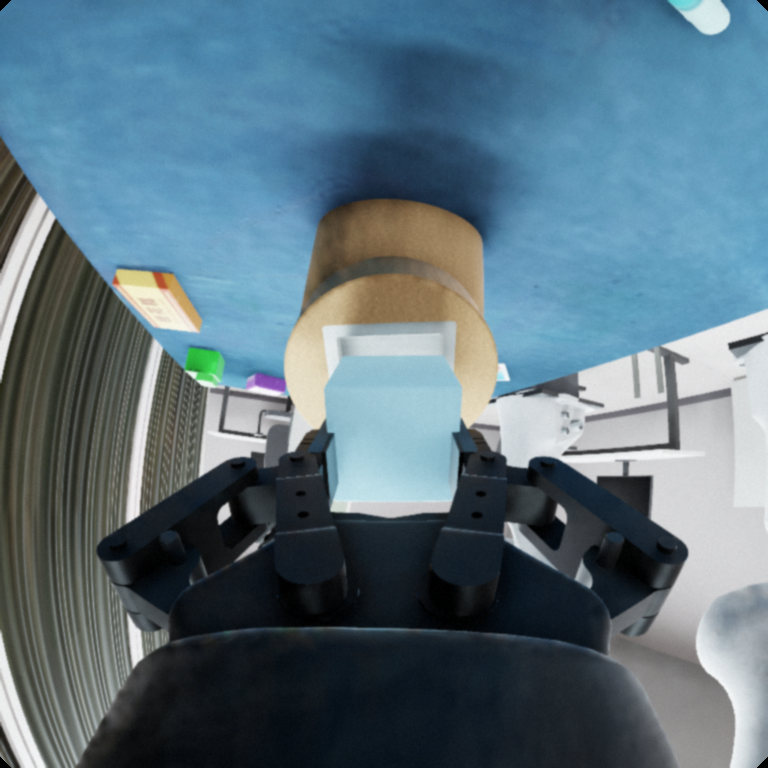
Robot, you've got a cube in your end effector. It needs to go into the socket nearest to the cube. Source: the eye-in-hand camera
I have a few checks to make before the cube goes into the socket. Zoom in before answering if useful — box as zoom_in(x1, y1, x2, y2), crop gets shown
zoom_in(260, 300, 540, 580)
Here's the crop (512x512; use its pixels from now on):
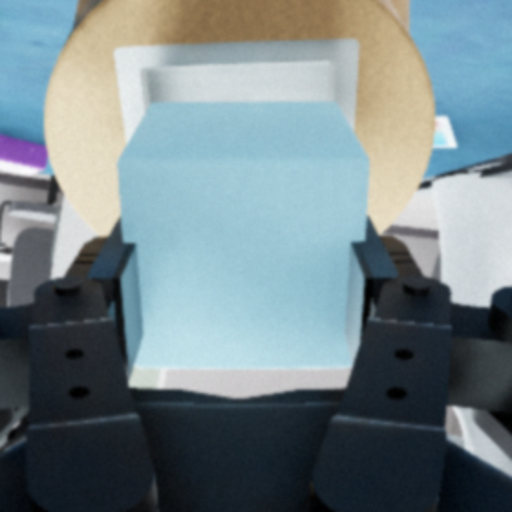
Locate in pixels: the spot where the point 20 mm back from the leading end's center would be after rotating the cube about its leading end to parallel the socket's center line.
(245, 237)
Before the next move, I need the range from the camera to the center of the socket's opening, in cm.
18.7 cm
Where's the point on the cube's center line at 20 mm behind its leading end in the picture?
(244, 217)
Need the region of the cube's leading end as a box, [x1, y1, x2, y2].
[149, 100, 337, 269]
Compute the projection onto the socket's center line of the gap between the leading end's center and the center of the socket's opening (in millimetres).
8
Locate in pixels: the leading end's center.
(244, 189)
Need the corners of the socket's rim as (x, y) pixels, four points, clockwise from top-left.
(139, 67), (335, 60), (327, 214), (158, 219)
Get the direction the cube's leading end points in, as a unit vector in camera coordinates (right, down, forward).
[0.03, -0.30, 0.95]
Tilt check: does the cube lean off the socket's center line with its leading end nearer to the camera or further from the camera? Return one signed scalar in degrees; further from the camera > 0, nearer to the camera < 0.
17
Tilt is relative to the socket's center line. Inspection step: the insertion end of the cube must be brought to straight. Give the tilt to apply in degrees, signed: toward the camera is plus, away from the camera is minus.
17°
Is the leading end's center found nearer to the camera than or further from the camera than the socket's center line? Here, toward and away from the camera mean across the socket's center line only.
Further
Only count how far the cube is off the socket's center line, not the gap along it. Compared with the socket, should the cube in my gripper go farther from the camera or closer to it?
It should go closer to the camera.
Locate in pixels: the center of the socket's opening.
(240, 146)
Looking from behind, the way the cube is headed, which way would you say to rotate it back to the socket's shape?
Counterclockwise.
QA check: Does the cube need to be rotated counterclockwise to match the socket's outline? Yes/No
Yes
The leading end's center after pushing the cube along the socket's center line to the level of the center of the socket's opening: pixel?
(243, 172)
